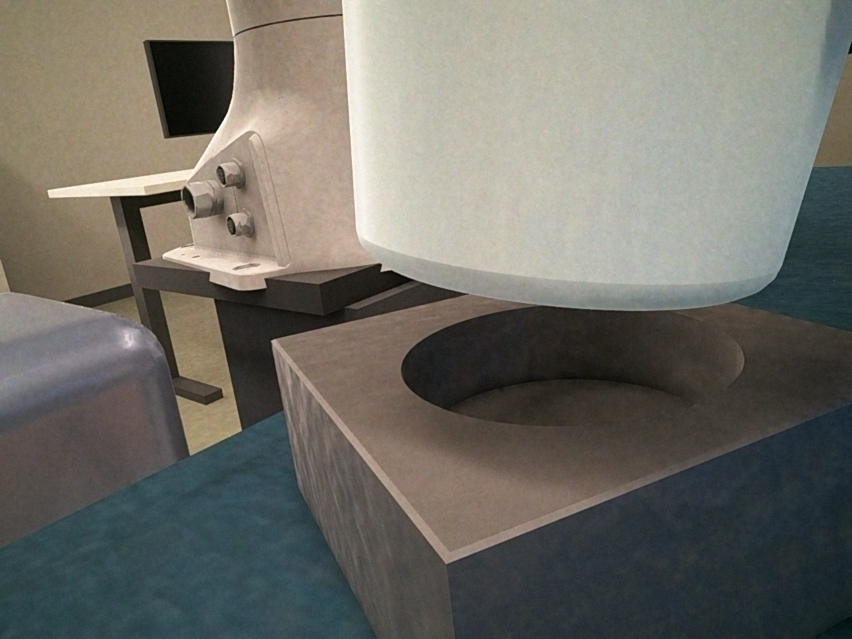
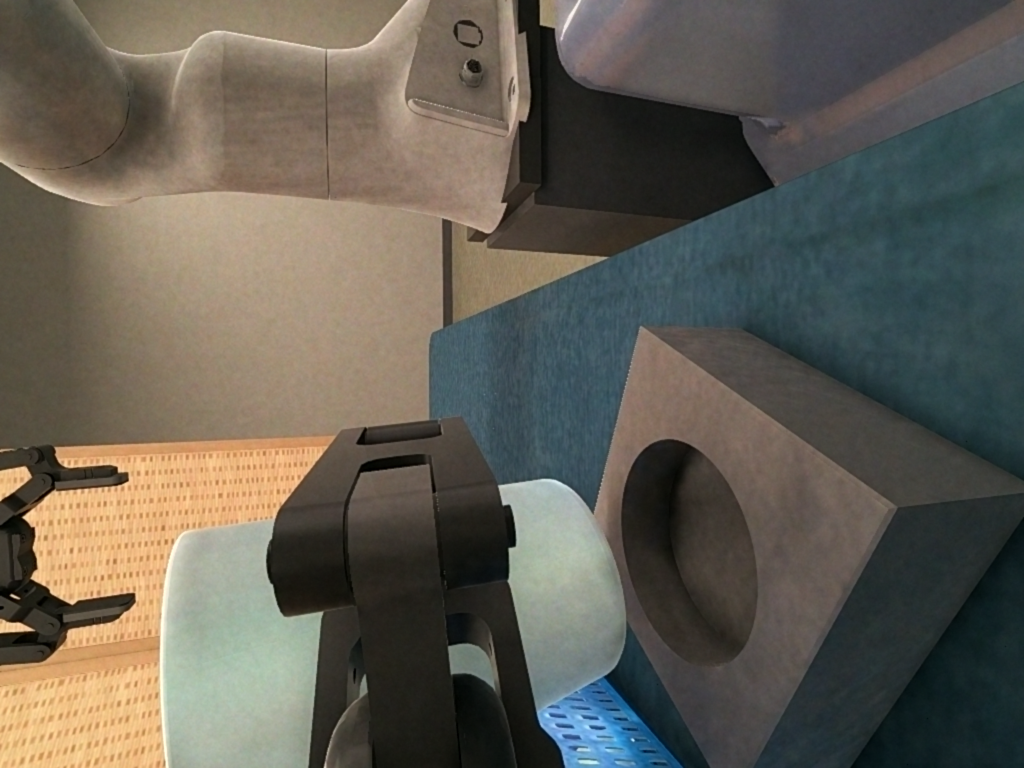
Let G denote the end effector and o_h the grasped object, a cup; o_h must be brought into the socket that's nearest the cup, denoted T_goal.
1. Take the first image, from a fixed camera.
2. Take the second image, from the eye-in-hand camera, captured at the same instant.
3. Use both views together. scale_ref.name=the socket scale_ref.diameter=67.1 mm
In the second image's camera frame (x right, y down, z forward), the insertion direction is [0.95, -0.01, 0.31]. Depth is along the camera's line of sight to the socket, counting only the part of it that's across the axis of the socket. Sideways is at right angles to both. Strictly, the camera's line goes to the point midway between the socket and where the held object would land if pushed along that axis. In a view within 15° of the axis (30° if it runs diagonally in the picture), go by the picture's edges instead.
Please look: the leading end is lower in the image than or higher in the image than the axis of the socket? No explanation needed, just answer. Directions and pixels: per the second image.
Lower
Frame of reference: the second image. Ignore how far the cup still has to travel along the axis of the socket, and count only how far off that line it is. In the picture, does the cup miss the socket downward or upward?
It misses downward in the picture.
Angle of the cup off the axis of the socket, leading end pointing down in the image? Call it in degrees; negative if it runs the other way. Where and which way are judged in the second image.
-9
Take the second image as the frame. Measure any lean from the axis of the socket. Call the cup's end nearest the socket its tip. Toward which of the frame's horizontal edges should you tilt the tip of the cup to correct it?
Toward the bottom edge
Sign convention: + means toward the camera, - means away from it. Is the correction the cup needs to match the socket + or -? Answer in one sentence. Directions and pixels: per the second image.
The correction is +.
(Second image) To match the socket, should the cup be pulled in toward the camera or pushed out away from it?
Pulled in
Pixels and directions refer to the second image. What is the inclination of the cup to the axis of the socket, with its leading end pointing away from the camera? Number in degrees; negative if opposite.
3
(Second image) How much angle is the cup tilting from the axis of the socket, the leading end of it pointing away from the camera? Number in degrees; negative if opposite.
3
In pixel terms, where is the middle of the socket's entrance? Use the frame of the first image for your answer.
x=562, y=351
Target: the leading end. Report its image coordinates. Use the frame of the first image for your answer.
x=555, y=260
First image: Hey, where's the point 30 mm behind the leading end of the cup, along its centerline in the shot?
x=577, y=58
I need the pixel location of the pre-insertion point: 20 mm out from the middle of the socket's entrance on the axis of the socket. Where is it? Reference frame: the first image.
x=557, y=256
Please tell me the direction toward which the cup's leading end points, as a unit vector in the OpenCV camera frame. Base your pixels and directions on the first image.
[-0.05, 0.95, 0.30]
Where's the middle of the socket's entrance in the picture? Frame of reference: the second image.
x=676, y=547
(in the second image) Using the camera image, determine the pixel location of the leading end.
x=574, y=570
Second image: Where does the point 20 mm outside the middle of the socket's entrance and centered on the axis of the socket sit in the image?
x=619, y=554
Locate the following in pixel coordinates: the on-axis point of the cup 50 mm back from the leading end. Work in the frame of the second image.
x=430, y=616
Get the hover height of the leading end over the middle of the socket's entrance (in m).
0.0249 m
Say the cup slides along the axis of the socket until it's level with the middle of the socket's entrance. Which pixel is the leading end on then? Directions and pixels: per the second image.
x=638, y=561
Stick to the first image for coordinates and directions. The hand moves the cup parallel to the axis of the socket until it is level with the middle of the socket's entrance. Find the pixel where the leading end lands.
x=562, y=402
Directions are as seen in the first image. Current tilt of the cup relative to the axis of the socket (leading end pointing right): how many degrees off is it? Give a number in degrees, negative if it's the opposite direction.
-9
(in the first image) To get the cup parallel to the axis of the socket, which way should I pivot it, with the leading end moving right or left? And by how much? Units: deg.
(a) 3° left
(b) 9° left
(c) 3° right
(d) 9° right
d
